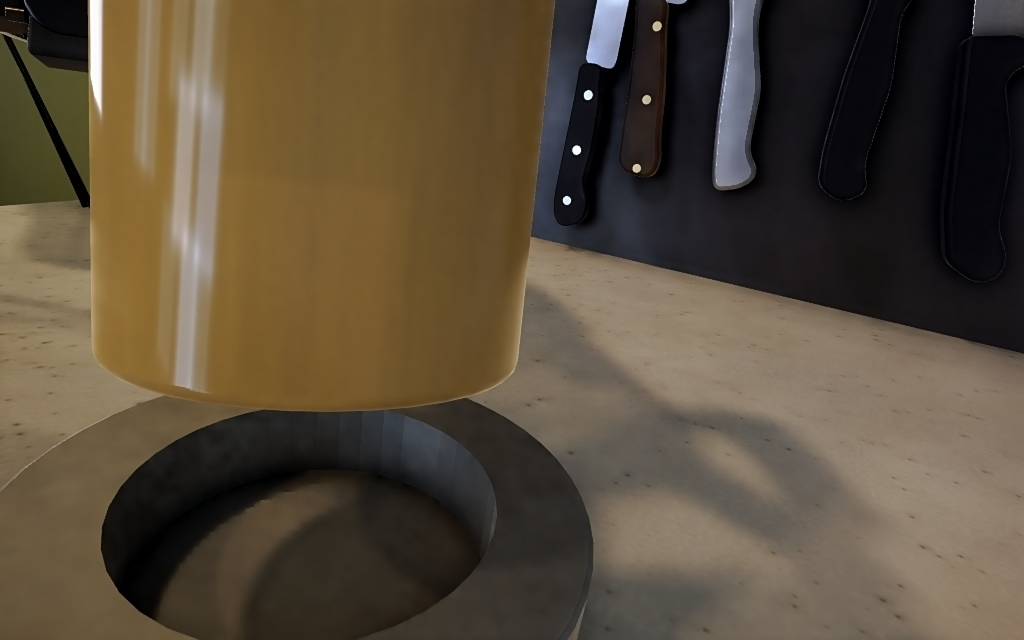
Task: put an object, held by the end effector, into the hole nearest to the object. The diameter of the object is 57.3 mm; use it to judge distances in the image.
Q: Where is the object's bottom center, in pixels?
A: (326, 353)

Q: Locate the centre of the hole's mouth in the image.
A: (318, 492)

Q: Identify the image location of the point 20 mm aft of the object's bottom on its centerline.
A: (333, 219)

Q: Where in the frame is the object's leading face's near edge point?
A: (324, 416)

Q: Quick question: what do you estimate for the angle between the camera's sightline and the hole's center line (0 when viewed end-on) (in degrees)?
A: 53

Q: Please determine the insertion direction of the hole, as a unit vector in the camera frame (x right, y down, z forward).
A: [-0.15, 0.93, 0.34]

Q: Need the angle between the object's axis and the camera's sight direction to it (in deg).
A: 77

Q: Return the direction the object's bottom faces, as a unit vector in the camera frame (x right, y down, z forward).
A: [-0.10, 0.98, 0.16]

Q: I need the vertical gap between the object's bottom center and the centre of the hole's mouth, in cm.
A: 2.46

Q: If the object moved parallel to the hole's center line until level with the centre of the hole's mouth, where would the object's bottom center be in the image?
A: (320, 489)

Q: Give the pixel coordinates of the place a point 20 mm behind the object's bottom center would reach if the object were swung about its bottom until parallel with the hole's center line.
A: (332, 222)

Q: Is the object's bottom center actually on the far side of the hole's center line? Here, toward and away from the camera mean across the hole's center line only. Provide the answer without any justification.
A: yes

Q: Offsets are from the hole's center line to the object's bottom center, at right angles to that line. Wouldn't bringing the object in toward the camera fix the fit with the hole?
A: Yes

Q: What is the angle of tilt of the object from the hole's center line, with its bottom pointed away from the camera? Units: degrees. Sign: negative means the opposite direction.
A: -11

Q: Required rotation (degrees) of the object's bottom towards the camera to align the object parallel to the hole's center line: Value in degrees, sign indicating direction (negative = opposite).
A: -11
